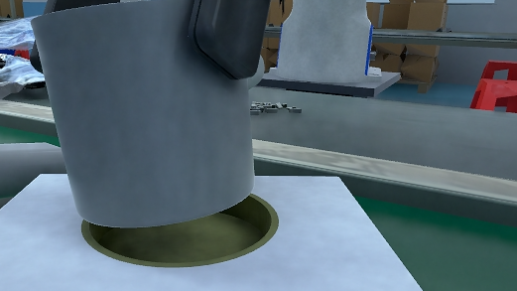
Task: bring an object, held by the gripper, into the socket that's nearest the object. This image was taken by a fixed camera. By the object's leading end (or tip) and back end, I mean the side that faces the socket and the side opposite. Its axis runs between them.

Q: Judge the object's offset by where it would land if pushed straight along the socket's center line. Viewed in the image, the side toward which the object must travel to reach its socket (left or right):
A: Right
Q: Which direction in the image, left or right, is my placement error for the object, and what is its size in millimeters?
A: Left, 4.3 mm
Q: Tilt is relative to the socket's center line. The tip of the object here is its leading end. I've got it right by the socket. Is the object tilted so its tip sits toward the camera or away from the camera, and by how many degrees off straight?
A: Tip toward the camera, 5°
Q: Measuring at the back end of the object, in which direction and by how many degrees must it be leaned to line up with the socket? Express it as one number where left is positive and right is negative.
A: -6°
